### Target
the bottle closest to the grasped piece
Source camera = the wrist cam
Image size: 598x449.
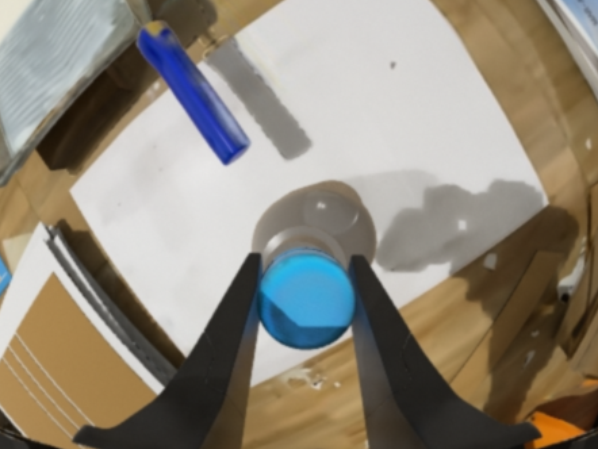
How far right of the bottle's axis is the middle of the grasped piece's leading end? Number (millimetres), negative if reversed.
3.9

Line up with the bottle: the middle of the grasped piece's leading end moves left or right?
Left

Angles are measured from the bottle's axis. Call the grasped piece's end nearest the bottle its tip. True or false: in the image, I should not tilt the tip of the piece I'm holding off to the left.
True

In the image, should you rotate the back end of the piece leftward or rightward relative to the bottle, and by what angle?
Leftward, 5.3°

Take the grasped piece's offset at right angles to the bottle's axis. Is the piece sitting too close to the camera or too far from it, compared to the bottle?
Too far

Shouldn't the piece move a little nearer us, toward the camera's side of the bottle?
Yes

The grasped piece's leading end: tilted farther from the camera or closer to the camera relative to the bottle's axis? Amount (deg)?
Farther, 11.4°

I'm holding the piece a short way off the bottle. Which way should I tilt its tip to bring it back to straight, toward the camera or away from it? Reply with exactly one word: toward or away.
toward

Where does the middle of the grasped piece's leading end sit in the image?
(305, 292)

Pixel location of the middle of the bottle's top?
(298, 275)

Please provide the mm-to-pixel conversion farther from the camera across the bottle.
2.6

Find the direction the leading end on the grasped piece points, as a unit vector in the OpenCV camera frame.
[-0.07, -0.03, 1.00]

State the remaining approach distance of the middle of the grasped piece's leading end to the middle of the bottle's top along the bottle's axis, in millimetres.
6.8 mm

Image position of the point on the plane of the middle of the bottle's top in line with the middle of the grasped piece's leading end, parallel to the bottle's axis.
(307, 285)
